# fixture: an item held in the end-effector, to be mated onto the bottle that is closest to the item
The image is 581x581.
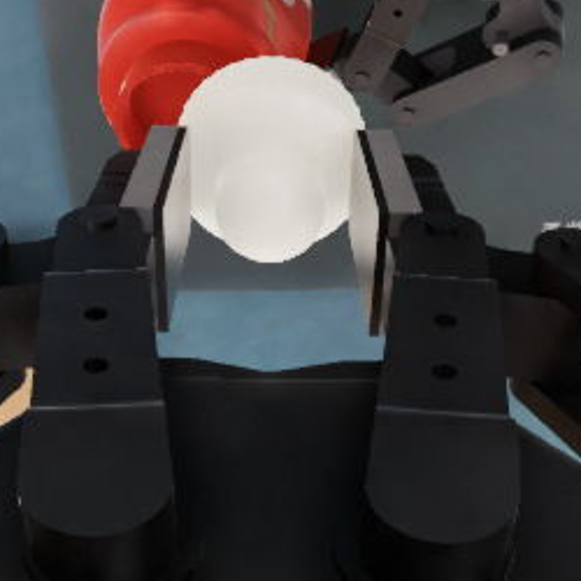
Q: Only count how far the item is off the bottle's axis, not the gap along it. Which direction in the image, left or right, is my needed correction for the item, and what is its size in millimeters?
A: Left, 19 mm
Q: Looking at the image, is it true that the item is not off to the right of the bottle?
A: No
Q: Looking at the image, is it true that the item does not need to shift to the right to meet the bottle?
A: Yes
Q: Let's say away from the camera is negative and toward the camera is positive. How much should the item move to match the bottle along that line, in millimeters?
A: -4 mm
